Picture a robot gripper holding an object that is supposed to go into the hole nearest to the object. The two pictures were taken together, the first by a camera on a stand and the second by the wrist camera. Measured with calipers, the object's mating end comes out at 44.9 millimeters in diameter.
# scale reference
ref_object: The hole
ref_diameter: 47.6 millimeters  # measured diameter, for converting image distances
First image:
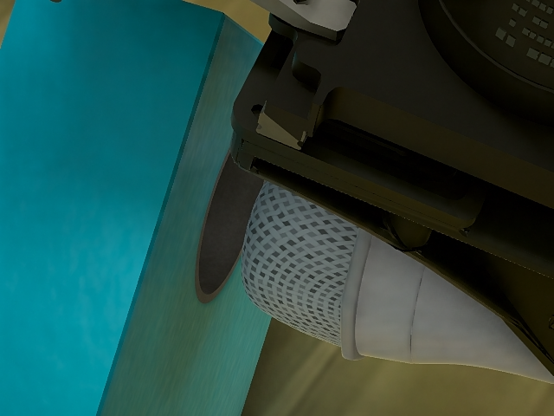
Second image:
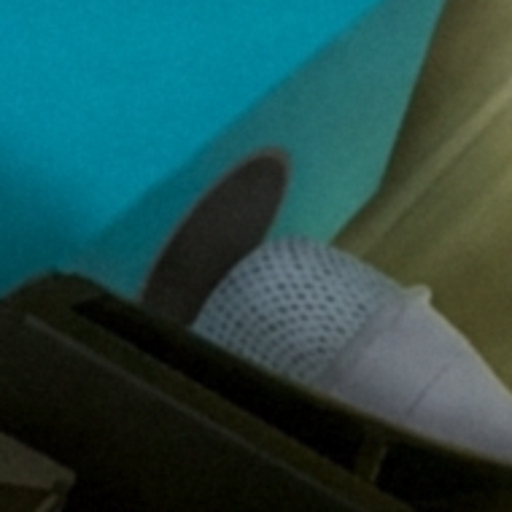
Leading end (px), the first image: [259, 227]
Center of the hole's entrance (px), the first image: [235, 204]
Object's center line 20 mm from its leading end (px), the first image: [334, 248]
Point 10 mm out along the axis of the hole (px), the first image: [272, 215]
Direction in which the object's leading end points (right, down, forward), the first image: [-0.93, -0.25, 0.28]
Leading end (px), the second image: [236, 294]
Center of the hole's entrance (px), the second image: [216, 251]
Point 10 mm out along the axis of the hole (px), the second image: [254, 278]
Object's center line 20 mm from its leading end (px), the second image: [308, 349]
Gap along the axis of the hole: 0.8 cm
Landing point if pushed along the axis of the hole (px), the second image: [204, 271]
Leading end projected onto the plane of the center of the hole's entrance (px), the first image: [227, 217]
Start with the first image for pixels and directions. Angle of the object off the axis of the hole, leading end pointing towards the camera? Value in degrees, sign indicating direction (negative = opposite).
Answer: -4
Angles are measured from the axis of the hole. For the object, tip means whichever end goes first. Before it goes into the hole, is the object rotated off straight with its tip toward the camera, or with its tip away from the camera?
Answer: It's rotated with its tip away from the camera.
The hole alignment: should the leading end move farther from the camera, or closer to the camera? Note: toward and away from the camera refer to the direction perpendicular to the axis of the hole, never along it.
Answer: Farther
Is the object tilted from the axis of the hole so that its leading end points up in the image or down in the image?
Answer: Down
